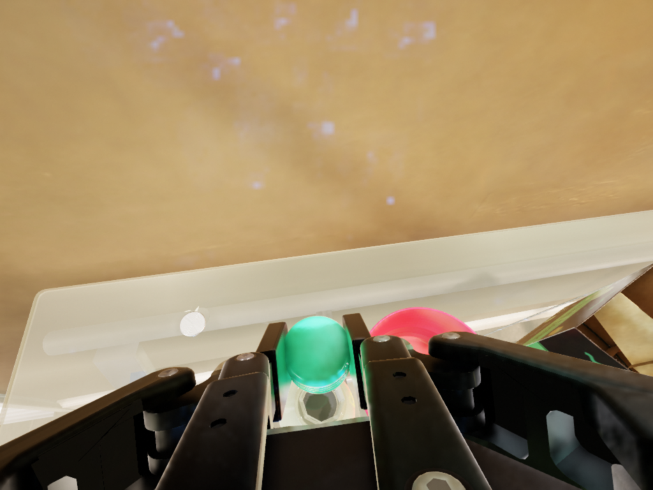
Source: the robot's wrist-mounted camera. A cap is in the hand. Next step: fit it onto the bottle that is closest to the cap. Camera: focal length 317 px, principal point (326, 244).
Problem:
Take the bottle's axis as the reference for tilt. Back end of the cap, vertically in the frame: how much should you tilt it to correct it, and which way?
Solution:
3°, down
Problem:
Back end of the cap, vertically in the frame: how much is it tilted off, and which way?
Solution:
3°, up
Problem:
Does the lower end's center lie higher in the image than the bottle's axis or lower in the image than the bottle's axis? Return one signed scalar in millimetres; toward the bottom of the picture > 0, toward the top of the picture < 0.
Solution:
-12.5
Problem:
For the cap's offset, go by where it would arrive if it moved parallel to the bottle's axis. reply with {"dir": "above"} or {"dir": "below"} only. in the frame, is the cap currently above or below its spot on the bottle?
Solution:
{"dir": "above"}
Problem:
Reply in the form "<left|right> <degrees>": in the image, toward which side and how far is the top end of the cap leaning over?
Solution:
left 5
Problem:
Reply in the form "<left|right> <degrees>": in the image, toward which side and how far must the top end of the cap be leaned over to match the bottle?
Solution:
right 5
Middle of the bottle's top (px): (322, 399)
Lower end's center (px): (318, 359)
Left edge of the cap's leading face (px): (287, 360)
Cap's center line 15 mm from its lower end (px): (316, 349)
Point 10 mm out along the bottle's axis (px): (323, 396)
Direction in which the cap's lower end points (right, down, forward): [0.03, 0.56, 0.83]
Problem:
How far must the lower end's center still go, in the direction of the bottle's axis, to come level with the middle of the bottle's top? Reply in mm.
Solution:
Can't tell exactly when looking along the axis: roughly 11 to 28 mm. A look from the side would help.
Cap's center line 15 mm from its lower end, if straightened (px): (320, 351)
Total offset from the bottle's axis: 12.8 mm
